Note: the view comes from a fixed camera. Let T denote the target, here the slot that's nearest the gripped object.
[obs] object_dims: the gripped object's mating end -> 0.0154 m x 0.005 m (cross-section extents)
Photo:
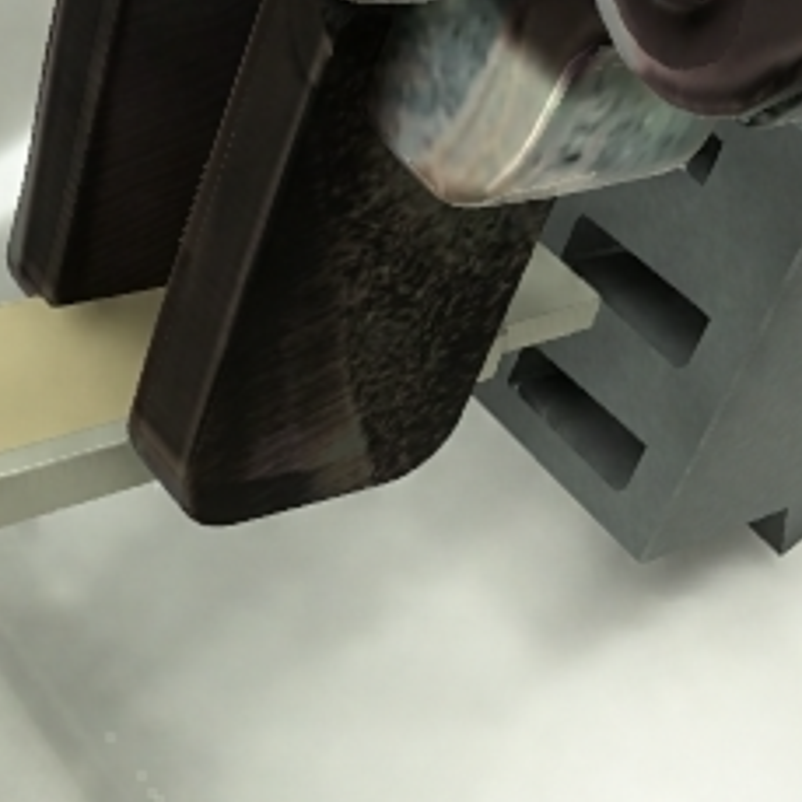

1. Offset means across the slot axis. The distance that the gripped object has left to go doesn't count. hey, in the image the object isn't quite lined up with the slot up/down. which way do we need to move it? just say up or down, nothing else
down

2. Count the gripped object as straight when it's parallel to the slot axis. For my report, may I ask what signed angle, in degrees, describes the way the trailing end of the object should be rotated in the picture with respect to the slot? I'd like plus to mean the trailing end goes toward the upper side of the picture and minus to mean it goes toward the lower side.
+3°

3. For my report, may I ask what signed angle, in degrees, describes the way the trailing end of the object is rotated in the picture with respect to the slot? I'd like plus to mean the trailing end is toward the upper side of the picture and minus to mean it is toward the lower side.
-3°

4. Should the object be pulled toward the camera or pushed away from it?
pushed

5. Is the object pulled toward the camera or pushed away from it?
pulled

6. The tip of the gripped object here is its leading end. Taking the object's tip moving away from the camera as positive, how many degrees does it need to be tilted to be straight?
2°

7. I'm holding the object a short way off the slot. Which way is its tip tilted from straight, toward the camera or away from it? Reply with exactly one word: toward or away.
toward

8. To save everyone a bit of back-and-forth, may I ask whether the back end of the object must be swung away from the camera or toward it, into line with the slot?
Toward
